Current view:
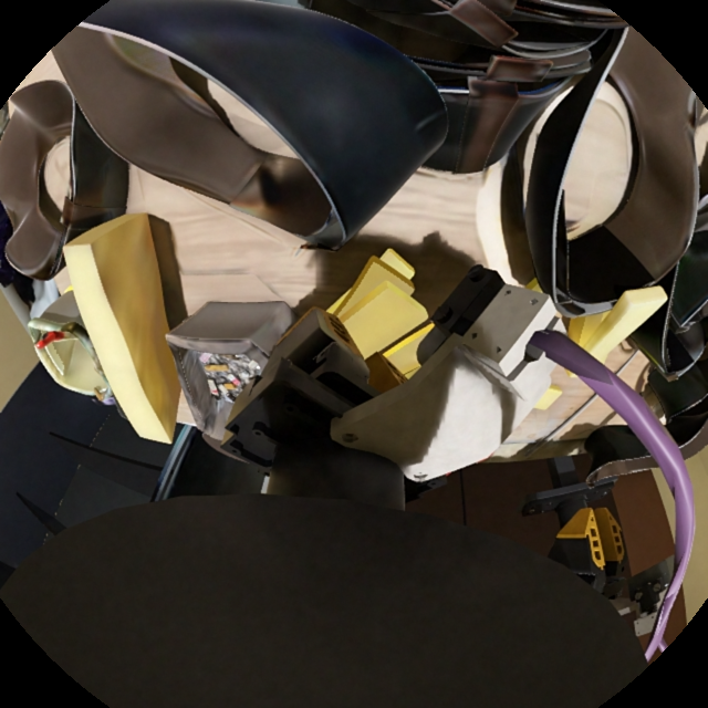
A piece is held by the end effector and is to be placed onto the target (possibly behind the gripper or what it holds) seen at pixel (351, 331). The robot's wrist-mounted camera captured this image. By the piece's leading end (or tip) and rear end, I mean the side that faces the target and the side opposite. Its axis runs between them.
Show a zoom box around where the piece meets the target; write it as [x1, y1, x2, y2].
[190, 170, 420, 400]
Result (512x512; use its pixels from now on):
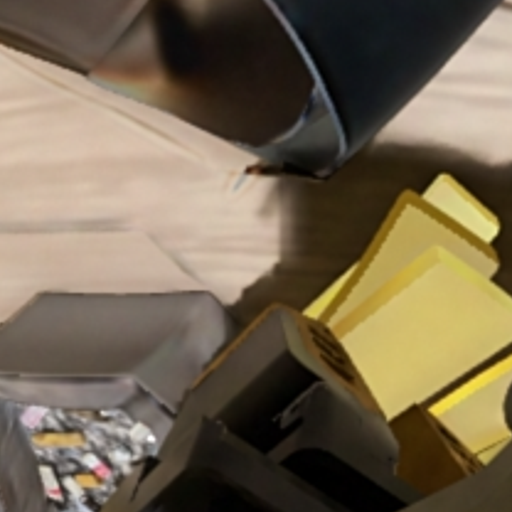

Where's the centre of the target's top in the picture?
(359, 357)

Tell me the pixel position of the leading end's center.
(358, 367)

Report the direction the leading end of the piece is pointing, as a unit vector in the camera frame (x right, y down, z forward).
[0.11, -0.67, 0.74]

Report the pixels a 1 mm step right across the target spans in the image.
3.4

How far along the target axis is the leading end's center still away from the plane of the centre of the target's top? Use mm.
1 mm

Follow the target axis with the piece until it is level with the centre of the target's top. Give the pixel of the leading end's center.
(359, 365)

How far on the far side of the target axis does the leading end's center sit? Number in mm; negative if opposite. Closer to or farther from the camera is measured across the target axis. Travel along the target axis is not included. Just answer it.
3

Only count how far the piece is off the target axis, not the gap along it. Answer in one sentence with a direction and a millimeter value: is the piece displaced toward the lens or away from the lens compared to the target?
It is displaced 3 mm away from the lens.

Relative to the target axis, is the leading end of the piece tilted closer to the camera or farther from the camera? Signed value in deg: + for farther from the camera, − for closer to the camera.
-1
